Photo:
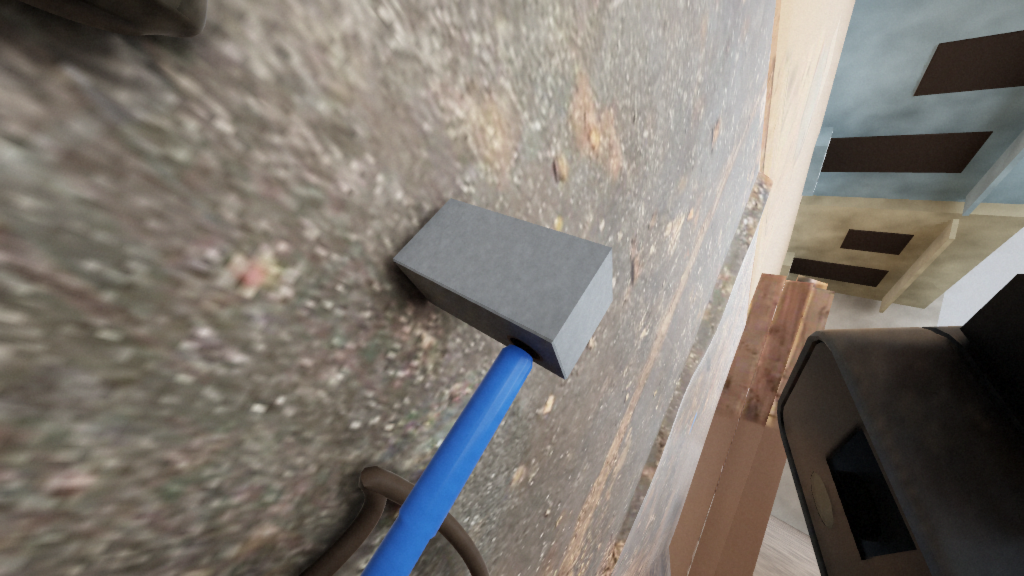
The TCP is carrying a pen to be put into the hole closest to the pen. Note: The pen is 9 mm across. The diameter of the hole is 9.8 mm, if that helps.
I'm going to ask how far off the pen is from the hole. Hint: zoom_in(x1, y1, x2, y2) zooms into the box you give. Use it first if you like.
zoom_in(420, 290, 600, 470)
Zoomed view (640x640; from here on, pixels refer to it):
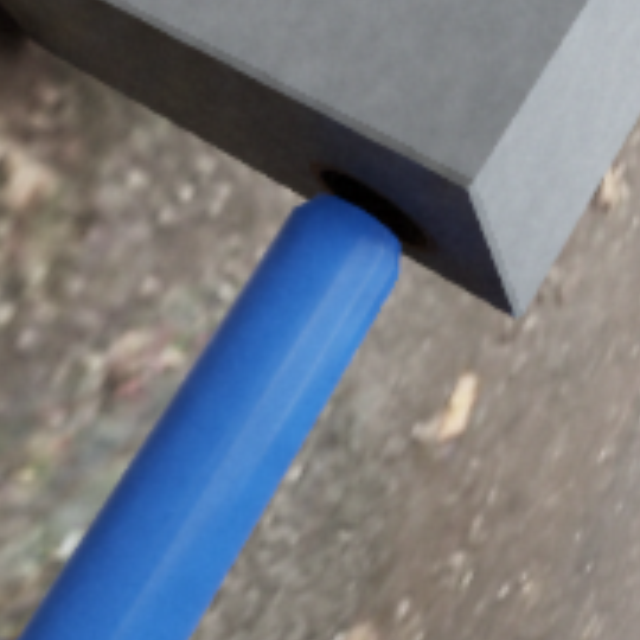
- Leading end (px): (358, 221)
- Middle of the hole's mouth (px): (373, 208)
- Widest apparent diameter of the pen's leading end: 118 px
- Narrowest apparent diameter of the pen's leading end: 28 px
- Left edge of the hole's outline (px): (319, 171)
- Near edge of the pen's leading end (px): (366, 208)
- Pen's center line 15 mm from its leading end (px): (245, 406)
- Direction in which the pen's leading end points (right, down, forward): [0.52, -0.76, 0.38]
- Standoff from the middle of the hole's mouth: 2 mm
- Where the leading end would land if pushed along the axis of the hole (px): (376, 194)
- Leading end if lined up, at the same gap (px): (356, 233)

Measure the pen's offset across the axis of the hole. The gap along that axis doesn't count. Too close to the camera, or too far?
Too close.

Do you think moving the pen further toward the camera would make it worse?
Yes

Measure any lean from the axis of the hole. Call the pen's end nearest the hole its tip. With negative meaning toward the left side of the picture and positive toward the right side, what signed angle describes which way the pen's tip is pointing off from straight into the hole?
-2°

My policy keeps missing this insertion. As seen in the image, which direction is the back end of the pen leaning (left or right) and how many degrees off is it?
Right, 2 degrees
